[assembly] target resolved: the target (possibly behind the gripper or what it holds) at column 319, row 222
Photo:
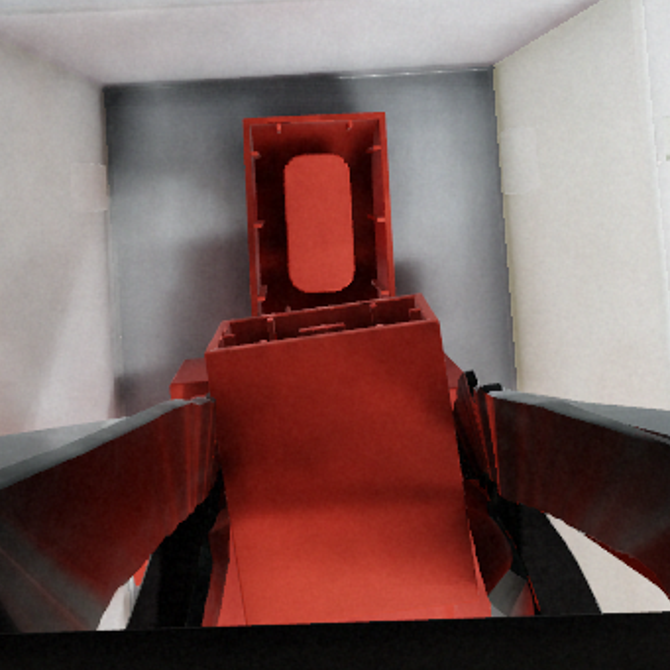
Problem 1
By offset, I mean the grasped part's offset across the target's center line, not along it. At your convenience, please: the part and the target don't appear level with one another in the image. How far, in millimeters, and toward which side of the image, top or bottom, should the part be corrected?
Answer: Toward the top, 30 mm

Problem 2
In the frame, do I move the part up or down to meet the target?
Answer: up

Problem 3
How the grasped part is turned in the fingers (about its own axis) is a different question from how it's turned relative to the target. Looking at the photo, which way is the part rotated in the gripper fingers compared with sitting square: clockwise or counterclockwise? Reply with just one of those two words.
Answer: counterclockwise

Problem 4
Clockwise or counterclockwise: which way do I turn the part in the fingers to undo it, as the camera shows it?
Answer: clockwise

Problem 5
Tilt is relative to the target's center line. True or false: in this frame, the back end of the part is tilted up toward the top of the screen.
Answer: False

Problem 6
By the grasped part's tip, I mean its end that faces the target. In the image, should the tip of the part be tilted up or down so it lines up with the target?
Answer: down

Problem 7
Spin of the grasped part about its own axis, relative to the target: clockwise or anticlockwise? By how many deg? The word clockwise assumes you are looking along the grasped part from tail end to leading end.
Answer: Anticlockwise, 5.6°
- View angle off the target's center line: 4.1°
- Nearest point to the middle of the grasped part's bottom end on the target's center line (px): [332, 235]
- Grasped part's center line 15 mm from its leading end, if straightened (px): [347, 466]
